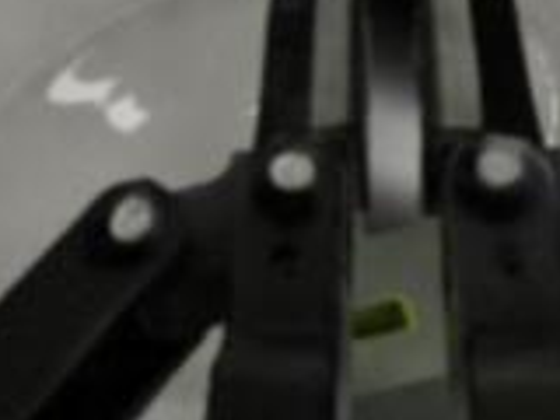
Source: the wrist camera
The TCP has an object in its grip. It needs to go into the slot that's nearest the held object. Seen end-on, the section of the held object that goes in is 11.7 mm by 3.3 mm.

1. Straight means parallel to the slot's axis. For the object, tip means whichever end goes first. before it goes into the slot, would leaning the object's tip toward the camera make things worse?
no
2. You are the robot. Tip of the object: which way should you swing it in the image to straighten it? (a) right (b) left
b
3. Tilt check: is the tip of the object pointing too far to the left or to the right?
right
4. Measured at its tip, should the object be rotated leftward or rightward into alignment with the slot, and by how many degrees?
Leftward, 6.5°
